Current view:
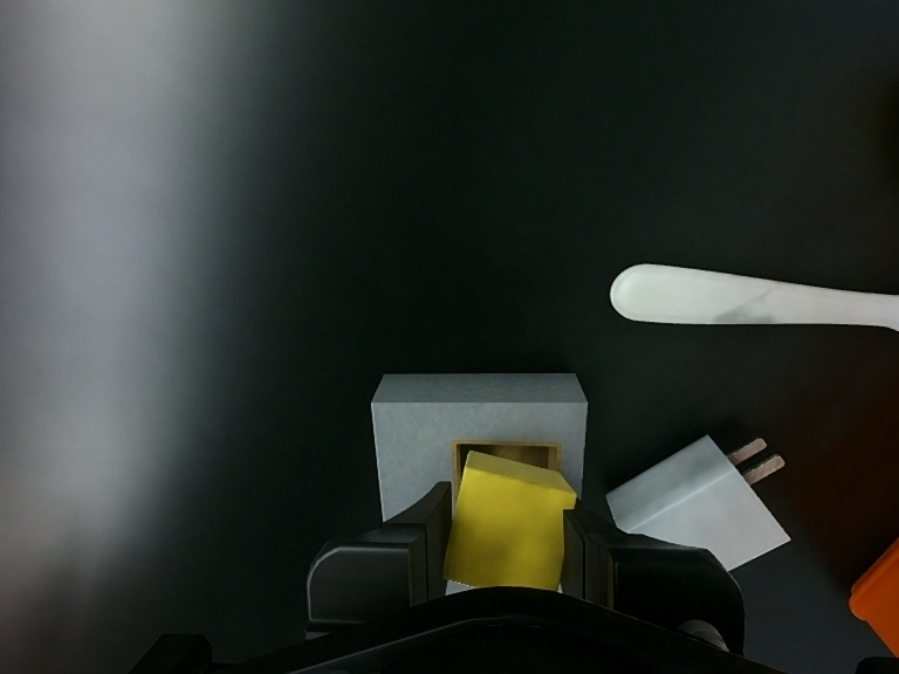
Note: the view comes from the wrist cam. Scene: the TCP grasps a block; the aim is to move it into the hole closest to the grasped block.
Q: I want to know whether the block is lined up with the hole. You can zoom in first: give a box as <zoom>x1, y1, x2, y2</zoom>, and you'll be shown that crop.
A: <zoom>300, 350, 590, 640</zoom>
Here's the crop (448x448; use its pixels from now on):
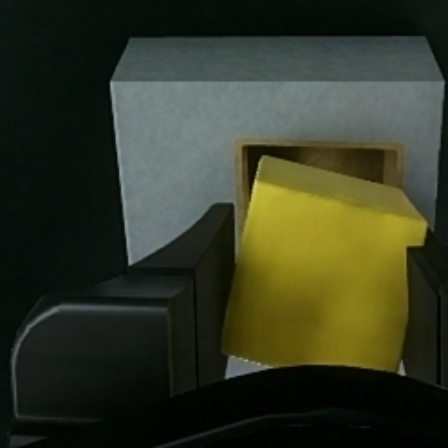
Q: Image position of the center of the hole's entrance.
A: (318, 212)
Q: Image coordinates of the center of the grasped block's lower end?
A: (317, 242)
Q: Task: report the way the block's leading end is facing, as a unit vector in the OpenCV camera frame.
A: [0.08, 0.08, 0.99]
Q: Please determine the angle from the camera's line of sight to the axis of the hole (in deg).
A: 38
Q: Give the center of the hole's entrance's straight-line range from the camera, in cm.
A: 19.6 cm
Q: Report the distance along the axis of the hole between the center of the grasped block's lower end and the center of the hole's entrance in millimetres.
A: 11.6 mm
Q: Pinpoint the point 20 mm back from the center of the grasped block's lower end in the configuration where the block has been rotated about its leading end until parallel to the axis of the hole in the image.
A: (321, 306)
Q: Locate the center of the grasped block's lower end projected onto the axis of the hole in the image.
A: (320, 243)
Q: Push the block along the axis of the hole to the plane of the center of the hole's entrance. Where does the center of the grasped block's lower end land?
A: (315, 211)
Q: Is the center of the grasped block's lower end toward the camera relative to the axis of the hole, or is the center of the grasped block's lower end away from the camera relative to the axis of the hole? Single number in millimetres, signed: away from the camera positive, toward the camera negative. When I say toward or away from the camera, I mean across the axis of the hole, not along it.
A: -0.2
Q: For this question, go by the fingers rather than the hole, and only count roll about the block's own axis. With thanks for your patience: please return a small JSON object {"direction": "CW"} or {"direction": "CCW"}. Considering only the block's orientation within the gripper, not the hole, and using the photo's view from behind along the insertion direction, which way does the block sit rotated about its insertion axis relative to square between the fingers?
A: {"direction": "CW"}
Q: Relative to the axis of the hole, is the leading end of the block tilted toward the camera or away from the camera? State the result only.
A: away
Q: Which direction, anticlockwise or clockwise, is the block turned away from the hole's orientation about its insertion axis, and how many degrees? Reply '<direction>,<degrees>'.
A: clockwise,12
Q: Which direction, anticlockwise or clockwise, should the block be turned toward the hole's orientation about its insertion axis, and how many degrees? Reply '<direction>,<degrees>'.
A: anticlockwise,12
